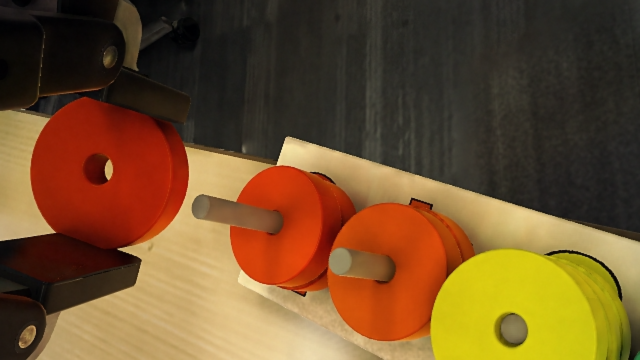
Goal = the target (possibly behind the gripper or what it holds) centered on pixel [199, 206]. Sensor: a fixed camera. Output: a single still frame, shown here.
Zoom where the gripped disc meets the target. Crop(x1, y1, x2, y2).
crop(10, 50, 250, 290)
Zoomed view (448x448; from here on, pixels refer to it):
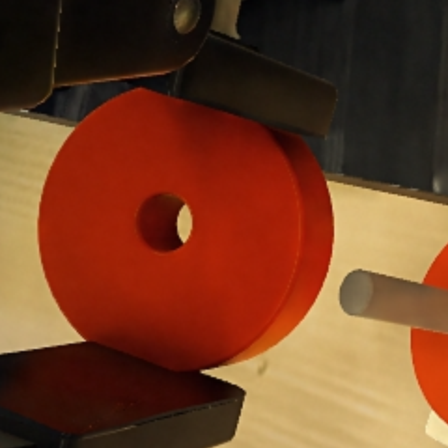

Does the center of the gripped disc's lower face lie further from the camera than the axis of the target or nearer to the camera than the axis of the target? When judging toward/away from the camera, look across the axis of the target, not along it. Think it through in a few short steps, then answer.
Leading end at (206, 229), target at (353, 291)
Gap along the axis ≈ 20.4 mm
Pushed straight on, it lands at (320, 256)
Its miss has a component of 40.8 px further from the camera
Scale that way ≈ 4.69 px/mm
Offset = 40.8 / 4.69 = 8.7 mm
Answer: further

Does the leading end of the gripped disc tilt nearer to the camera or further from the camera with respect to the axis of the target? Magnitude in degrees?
26° further

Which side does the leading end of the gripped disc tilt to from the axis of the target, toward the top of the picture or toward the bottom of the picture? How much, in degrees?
6° up

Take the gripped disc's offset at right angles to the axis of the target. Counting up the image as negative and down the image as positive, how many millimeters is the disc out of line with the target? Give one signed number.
-4.0 mm

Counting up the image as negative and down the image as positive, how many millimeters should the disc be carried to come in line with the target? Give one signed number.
+4.0 mm
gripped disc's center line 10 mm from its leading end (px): (167, 228)
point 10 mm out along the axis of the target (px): (300, 280)
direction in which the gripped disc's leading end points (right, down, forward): [0.19, 0.00, 0.98]
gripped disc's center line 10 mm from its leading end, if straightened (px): (141, 214)
